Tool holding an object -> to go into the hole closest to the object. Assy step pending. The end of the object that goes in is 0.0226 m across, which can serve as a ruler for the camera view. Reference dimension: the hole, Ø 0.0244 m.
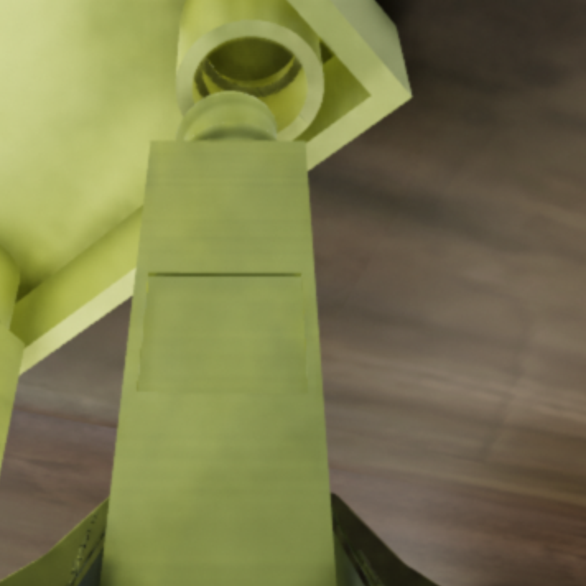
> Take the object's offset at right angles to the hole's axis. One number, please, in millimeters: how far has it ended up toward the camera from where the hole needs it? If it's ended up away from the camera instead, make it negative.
-9.1 mm

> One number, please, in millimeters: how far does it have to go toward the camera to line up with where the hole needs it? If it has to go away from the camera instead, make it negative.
+9.1 mm

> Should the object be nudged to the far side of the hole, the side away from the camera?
No

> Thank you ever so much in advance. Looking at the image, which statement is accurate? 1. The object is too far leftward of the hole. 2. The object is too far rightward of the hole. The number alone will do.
1

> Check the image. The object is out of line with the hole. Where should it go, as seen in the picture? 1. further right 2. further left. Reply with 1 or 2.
1
